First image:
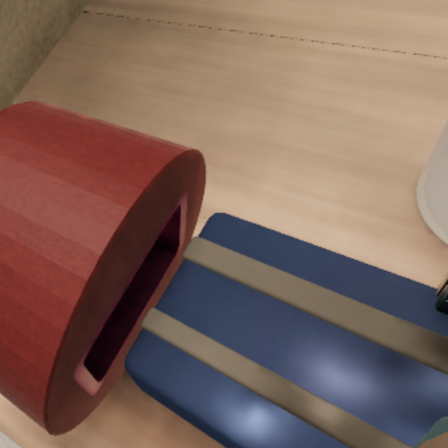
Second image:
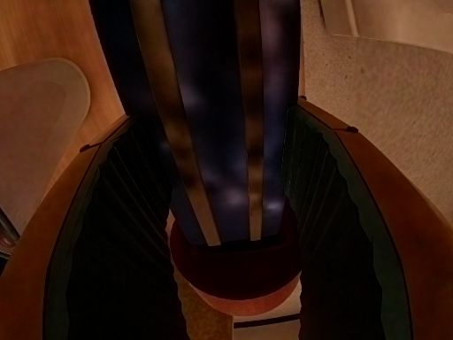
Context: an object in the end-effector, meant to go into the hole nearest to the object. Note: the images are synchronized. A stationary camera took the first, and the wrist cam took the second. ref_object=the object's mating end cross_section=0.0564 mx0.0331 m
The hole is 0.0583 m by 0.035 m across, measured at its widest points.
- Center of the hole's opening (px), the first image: (138,296)
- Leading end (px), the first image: (171,298)
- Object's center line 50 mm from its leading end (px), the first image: (360,394)
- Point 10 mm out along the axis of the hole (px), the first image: (167,311)
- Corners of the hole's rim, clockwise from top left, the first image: (181,199), (179,248), (99,384), (81,362)
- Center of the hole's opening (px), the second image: (240,228)
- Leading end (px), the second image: (232,221)
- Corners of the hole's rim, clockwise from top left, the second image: (198,212), (277,202), (288,243), (197,254)
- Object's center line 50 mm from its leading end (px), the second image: (223,165)
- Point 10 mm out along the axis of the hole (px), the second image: (239,219)
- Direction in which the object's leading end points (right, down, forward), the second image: [0.11, 0.71, 0.70]
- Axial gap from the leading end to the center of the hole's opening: 9.3 mm
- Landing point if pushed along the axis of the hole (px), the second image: (233,229)
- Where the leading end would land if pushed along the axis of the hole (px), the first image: (145,284)
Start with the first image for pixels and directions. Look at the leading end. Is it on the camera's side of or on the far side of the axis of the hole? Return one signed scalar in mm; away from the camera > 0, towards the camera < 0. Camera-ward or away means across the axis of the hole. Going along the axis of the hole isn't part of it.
+0.8
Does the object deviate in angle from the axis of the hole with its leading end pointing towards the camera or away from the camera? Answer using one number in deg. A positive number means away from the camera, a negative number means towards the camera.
+4
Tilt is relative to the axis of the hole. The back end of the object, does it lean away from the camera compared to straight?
No
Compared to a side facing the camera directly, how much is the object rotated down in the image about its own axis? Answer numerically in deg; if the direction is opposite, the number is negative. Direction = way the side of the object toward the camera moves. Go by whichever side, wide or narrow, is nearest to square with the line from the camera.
-17
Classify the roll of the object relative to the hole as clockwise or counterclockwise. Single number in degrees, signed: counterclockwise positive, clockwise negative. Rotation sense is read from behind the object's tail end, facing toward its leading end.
+1
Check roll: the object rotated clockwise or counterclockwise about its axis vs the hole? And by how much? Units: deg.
Counterclockwise, 1°
